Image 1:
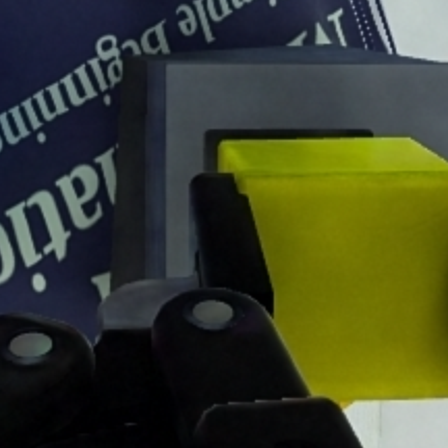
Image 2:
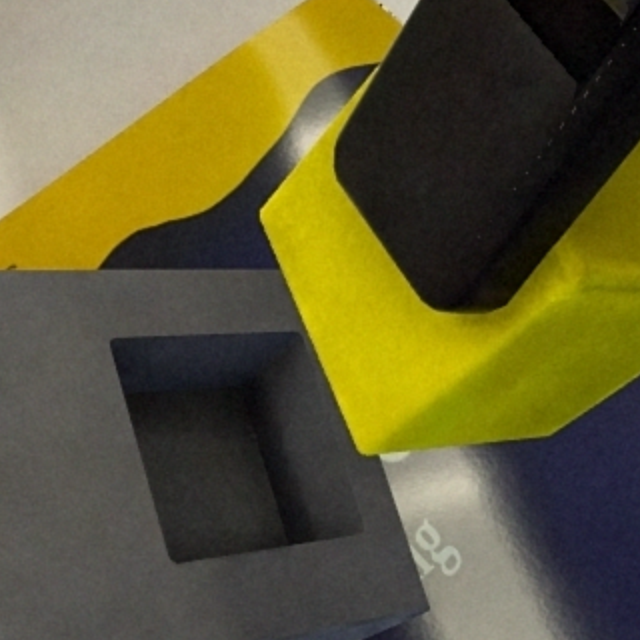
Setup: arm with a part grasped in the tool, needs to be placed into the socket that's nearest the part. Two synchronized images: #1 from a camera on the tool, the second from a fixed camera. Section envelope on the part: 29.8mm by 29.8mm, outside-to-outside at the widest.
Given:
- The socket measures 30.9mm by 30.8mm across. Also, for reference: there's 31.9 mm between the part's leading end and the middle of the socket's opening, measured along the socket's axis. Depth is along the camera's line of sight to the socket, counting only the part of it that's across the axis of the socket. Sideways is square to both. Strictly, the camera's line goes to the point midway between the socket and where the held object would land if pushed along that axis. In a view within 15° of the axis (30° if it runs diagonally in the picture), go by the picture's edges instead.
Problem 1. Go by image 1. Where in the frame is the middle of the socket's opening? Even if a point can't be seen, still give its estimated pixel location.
[289, 215]
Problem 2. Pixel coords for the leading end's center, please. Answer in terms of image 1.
[315, 235]
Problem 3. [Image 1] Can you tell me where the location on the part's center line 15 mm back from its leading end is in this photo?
[333, 260]
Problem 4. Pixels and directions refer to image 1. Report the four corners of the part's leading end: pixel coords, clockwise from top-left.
[217, 139], [411, 136], [411, 329], [218, 334]
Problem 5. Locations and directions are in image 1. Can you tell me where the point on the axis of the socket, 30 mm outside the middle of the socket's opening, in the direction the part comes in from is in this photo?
[331, 239]
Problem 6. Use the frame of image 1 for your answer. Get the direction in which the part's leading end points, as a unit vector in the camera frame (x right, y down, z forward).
[-0.05, -0.04, 1.00]
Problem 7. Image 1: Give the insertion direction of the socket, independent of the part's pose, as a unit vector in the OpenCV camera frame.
[-0.12, 0.05, 0.99]
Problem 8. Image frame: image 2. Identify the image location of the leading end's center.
[406, 329]
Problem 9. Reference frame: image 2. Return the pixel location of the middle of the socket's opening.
[240, 438]
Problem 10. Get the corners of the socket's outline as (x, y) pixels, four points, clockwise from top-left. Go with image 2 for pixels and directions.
[107, 337], [300, 330], [366, 533], [171, 564]
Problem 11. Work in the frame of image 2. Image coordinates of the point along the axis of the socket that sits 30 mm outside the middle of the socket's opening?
[372, 330]
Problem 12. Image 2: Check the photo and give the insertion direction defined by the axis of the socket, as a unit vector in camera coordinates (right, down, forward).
[-0.46, 0.33, 0.82]
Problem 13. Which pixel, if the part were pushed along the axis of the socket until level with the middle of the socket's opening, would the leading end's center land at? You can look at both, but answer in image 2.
[261, 443]
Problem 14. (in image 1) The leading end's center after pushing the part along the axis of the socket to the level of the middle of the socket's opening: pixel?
[273, 210]
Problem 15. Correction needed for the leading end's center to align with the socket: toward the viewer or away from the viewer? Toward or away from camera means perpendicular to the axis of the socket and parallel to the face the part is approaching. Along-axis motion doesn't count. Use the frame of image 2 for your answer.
Toward
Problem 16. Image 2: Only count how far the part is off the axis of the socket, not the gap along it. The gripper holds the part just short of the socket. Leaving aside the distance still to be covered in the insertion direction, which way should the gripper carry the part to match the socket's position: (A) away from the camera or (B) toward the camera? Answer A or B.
B
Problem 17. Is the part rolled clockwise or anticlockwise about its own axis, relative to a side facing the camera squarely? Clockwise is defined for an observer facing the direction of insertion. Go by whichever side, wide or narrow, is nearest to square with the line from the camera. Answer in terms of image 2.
Clockwise
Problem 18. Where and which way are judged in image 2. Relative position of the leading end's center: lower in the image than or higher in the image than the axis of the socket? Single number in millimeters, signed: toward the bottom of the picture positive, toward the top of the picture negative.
2.2
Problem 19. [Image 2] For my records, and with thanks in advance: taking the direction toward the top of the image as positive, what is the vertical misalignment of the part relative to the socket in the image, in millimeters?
-2.2 mm
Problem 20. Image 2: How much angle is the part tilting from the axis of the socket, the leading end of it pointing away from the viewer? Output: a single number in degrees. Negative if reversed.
-6
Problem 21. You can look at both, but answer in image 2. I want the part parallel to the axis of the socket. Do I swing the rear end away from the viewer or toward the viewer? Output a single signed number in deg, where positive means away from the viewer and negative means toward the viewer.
-6
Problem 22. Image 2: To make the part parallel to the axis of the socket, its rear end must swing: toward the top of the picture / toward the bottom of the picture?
Down
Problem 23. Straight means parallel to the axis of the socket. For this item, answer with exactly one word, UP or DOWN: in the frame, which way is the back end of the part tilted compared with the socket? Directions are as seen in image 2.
UP
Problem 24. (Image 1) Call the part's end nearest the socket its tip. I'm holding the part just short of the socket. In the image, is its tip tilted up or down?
Up
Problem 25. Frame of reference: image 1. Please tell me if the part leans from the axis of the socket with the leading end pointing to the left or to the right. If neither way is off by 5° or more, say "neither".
neither
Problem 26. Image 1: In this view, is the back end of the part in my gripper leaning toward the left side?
Yes
